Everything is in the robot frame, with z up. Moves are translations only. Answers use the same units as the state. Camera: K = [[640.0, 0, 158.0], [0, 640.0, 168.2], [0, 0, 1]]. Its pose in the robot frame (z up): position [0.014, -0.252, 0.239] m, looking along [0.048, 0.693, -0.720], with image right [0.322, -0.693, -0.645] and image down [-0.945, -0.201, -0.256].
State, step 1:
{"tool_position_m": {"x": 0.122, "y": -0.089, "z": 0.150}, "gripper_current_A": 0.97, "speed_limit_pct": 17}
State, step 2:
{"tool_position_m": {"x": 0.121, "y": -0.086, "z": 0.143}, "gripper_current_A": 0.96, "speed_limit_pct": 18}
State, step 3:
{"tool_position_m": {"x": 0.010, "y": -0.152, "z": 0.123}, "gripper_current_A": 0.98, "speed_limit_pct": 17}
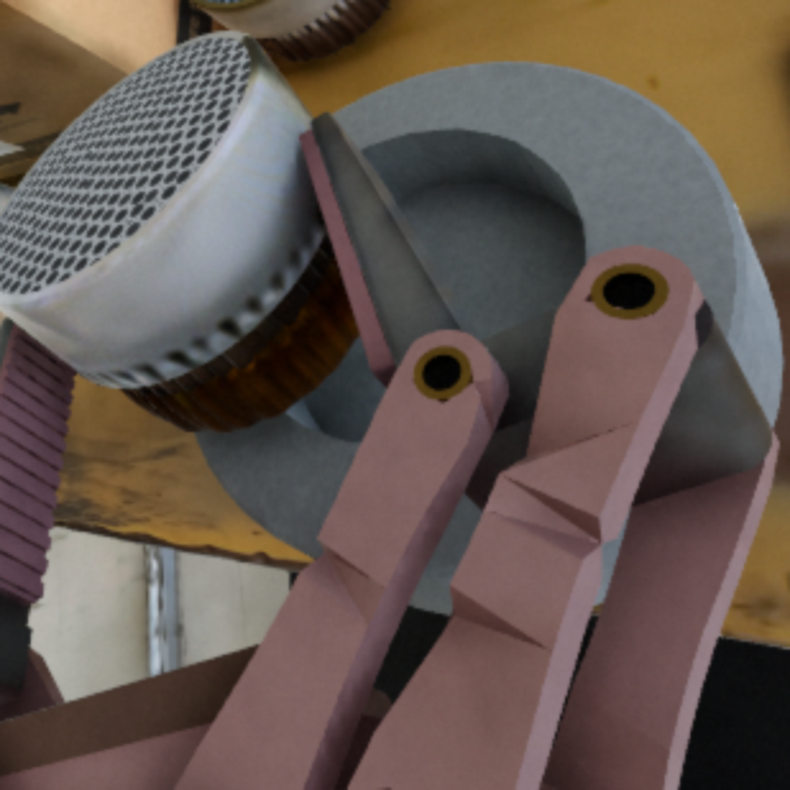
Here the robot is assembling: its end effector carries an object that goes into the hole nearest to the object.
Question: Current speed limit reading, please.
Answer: 17%

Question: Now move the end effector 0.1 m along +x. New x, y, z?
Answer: {"x": 0.110, "y": -0.152, "z": 0.123}
